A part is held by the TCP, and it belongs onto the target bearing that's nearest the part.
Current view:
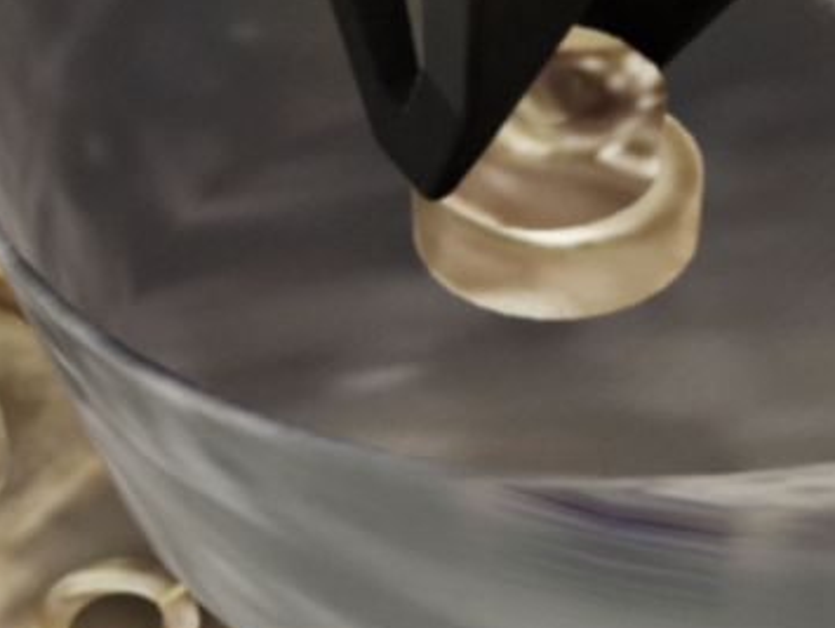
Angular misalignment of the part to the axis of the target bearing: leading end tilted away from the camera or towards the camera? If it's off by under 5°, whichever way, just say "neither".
neither
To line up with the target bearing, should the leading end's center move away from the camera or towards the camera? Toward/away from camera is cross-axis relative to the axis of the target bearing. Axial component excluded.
towards
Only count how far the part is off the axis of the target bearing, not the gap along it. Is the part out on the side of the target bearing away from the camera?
Yes
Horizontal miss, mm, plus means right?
-2.3 mm
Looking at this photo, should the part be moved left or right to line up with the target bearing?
It should be moved right.
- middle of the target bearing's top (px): [555, 168]
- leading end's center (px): [538, 153]
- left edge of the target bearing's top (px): [410, 170]
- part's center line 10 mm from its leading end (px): [539, 94]
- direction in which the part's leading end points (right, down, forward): [0.06, 0.71, 0.70]
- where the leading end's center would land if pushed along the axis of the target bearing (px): [538, 156]
